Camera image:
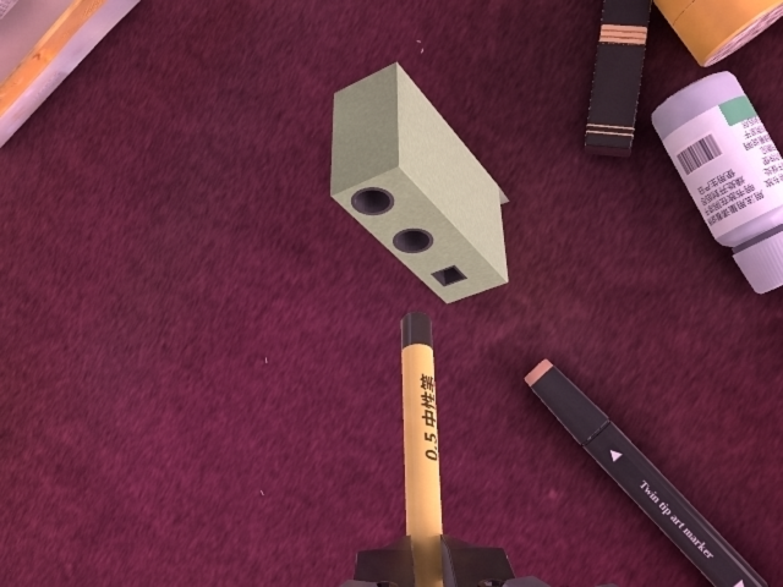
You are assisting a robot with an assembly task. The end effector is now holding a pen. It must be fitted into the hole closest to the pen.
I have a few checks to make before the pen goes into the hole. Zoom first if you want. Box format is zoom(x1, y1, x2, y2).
zoom(310, 140, 580, 410)
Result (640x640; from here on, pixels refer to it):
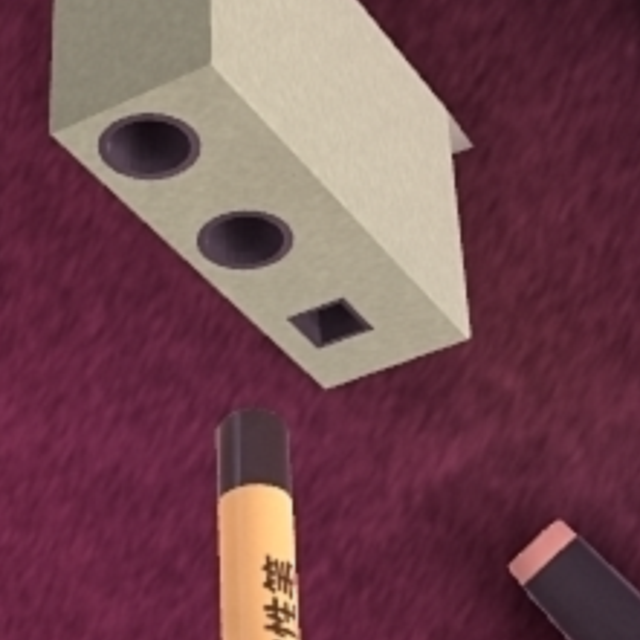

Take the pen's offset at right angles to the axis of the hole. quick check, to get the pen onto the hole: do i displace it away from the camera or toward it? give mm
toward the camera, 4.1 mm

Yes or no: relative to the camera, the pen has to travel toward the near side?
Yes

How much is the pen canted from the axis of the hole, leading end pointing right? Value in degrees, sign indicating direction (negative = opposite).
0

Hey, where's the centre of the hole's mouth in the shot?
(245, 240)

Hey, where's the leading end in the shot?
(252, 424)

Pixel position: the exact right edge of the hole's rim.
(284, 239)

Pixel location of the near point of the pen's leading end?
(251, 404)

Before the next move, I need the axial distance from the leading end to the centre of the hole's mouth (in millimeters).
26.5

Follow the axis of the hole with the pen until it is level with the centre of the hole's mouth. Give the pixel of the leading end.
(246, 259)
